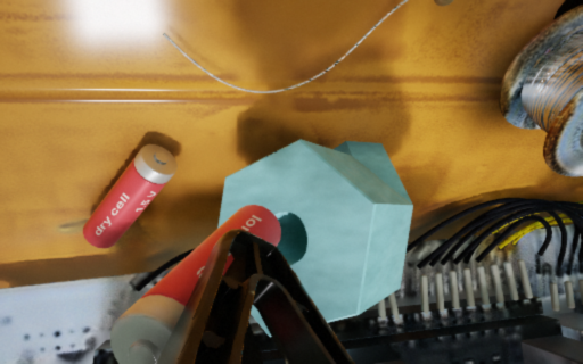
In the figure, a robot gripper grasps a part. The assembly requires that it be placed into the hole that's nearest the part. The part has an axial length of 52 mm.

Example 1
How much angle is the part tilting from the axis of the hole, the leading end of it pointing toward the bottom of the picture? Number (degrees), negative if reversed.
-22
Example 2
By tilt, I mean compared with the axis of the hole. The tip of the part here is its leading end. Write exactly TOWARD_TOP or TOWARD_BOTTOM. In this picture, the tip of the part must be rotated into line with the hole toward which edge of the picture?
TOWARD_BOTTOM
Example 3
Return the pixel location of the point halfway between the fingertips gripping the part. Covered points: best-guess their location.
(228, 263)
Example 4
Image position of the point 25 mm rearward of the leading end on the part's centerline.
(217, 273)
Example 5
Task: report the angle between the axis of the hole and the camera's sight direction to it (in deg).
31
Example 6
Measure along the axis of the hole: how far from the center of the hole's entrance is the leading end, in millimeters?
12.0 mm
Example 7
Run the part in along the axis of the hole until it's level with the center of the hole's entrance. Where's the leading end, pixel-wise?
(280, 226)
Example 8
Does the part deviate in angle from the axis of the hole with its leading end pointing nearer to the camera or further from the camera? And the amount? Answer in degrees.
11° further
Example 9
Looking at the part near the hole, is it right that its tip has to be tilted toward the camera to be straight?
Yes
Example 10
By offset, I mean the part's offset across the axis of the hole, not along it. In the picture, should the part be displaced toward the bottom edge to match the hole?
Yes
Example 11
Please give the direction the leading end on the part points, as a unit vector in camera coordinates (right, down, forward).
[0.27, -0.29, 0.92]
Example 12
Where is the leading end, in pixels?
(257, 227)
